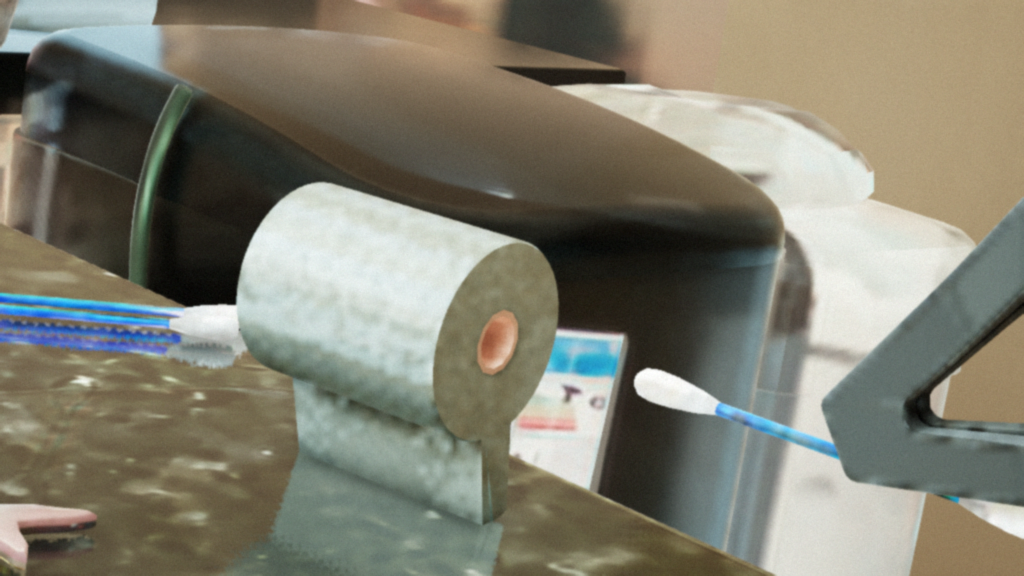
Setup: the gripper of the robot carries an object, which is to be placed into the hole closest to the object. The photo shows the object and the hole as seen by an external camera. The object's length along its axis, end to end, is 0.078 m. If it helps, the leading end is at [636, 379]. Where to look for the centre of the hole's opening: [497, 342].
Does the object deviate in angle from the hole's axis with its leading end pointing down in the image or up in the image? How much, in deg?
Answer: 1 degree up
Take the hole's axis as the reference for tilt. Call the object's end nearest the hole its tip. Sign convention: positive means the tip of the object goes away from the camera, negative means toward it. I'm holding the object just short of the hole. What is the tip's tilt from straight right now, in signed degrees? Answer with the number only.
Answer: -4
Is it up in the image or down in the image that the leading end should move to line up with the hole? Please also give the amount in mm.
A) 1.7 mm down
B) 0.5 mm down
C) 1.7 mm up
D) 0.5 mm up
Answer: A
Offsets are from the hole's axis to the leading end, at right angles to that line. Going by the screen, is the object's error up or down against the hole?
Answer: The error is up on the screen.
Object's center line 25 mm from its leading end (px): [762, 424]
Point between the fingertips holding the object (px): [839, 438]
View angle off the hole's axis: 57 degrees
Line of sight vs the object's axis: 65 degrees
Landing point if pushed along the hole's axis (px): [502, 334]
